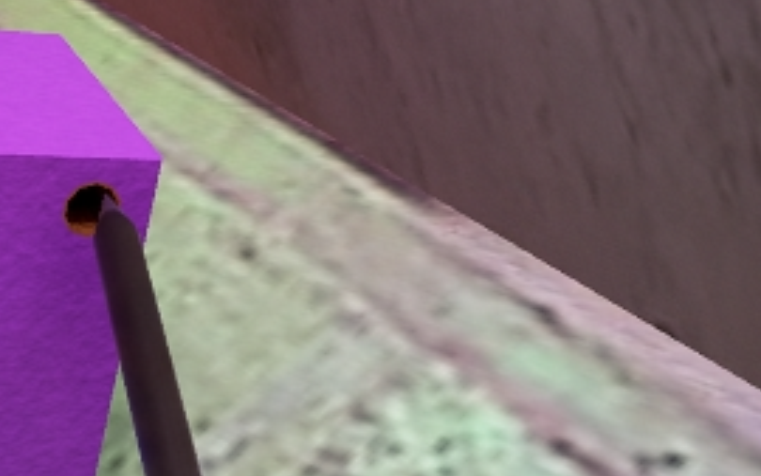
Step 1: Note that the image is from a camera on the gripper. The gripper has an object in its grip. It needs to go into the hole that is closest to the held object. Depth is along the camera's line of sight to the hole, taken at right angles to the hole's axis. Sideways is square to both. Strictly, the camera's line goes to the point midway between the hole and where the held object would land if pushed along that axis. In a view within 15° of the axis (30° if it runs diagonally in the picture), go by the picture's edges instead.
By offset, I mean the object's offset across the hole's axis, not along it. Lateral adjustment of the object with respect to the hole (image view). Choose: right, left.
Left
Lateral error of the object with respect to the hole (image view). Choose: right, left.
Right
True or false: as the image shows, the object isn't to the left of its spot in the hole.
True
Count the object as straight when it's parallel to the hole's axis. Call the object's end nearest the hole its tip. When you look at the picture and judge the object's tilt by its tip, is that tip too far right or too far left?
The tip is too far right.
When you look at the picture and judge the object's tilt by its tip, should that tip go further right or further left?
The tip should go further left.
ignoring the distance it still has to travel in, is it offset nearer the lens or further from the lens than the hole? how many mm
nearer the lens, 3 mm
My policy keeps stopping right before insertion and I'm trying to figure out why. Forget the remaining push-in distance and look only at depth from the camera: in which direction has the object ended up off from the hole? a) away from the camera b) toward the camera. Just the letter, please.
b
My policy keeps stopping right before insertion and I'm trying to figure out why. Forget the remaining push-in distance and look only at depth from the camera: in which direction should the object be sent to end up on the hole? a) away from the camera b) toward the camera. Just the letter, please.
a
